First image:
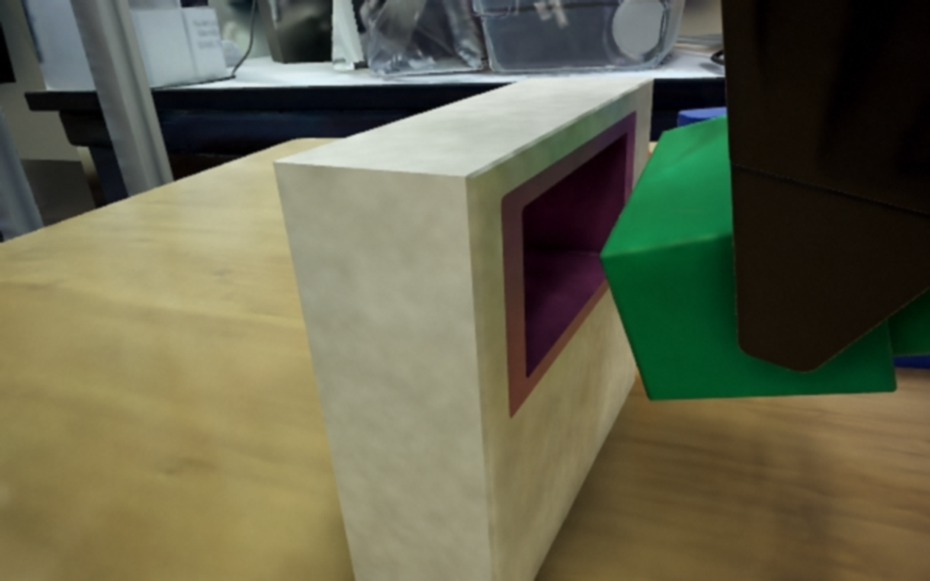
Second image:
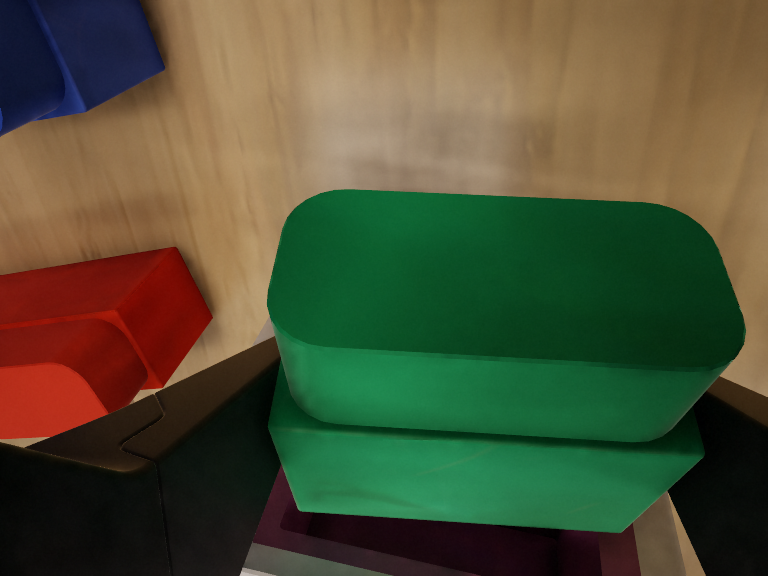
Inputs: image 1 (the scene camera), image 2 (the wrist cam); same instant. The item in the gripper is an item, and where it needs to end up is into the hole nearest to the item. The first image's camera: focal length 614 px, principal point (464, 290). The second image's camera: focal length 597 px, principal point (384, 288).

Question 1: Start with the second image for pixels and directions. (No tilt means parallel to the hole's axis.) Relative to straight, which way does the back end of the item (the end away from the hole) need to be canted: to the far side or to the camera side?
Far side
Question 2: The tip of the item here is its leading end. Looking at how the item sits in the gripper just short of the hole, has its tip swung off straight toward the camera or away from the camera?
Its tip has swung 17° away from the camera.
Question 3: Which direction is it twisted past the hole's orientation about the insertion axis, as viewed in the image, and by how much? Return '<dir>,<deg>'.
counterclockwise,8
